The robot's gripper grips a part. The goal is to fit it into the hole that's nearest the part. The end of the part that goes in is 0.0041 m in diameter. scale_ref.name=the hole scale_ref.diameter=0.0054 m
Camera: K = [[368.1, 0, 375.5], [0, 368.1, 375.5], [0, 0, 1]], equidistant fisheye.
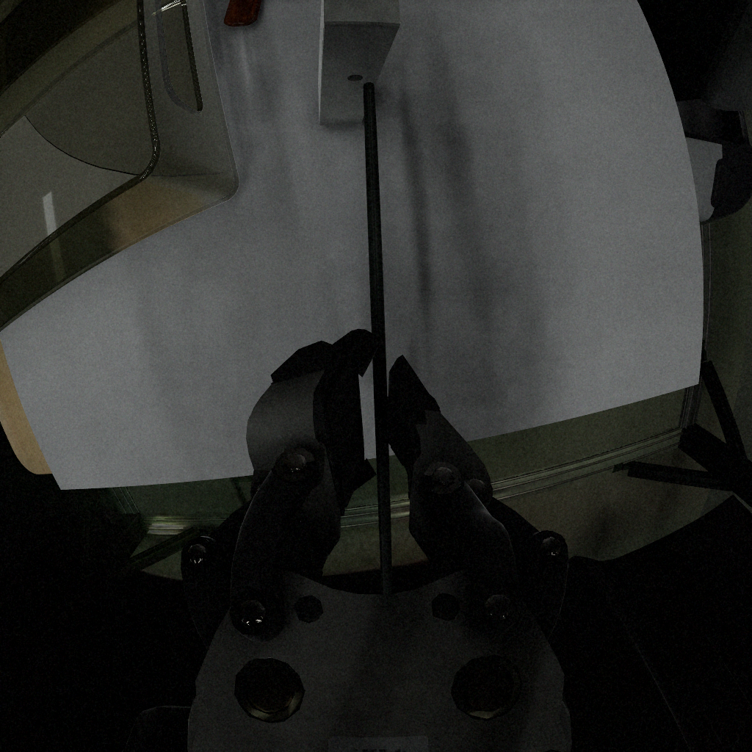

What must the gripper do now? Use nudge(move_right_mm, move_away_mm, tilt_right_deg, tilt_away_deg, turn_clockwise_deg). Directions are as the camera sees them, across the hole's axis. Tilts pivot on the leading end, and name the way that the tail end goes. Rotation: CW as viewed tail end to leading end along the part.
nudge(-4.5, 2.2, 1, 1, 0)

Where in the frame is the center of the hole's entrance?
[355, 77]

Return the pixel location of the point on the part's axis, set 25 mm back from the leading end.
[371, 147]

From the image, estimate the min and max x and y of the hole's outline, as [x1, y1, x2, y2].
[347, 74, 362, 81]

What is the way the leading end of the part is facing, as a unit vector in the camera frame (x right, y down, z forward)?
[-0.04, -0.95, -0.32]

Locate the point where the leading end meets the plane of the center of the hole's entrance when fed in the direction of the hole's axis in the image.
[368, 74]

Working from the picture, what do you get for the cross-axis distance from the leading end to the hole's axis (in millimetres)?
5.0
